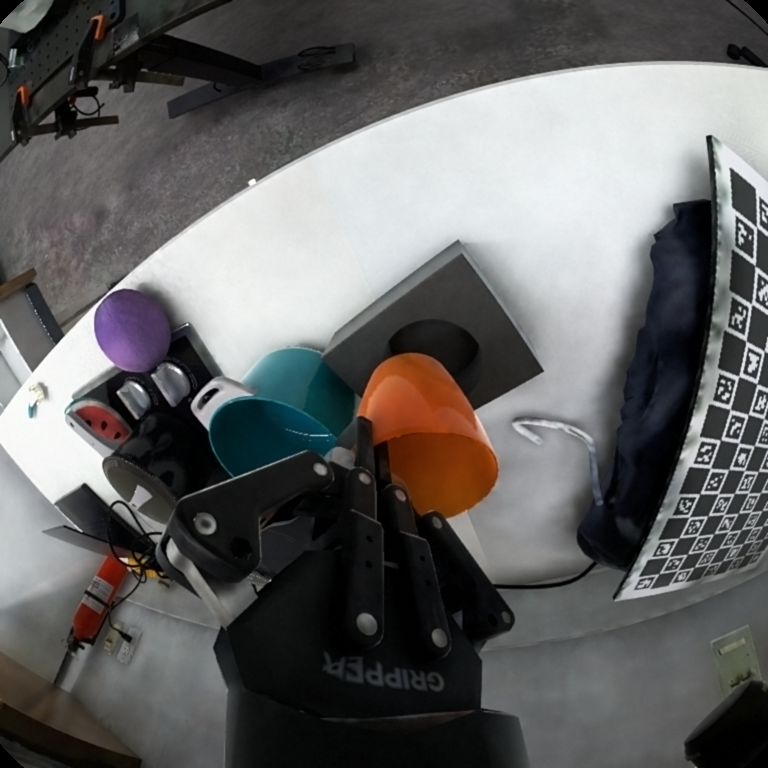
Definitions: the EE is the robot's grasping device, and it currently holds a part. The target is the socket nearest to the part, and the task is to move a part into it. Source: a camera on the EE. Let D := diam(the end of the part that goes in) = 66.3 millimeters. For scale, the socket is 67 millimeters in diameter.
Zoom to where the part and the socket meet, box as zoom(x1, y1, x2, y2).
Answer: zoom(270, 230, 550, 510)
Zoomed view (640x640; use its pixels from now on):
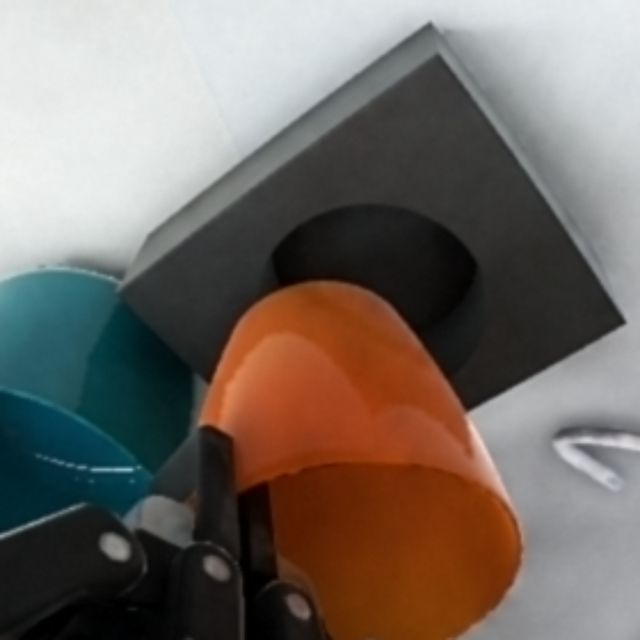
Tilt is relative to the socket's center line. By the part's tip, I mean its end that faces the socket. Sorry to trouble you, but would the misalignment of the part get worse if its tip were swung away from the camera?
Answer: No
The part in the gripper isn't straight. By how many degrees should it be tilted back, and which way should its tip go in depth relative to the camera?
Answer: 3°, tip away from the camera
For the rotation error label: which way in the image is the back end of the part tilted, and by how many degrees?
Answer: Right, 10°
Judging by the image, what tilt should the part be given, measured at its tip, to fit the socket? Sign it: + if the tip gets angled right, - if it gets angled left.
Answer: 10°
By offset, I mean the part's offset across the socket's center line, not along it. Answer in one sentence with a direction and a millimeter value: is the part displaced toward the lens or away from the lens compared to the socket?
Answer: It is displaced 9 mm away from the lens.
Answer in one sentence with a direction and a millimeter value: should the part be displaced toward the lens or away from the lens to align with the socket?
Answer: It should be displaced 9 mm toward the lens.
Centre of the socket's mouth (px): x=371, y=310
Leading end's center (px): x=318, y=355
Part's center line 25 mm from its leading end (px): x=326, y=415
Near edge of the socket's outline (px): x=383, y=204
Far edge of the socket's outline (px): x=360, y=401
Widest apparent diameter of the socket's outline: 232 px
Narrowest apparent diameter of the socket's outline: 197 px
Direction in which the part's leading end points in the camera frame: [-0.03, -0.62, 0.78]
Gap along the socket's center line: 12 mm
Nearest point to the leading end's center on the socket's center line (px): x=370, y=332
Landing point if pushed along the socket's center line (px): x=321, y=332
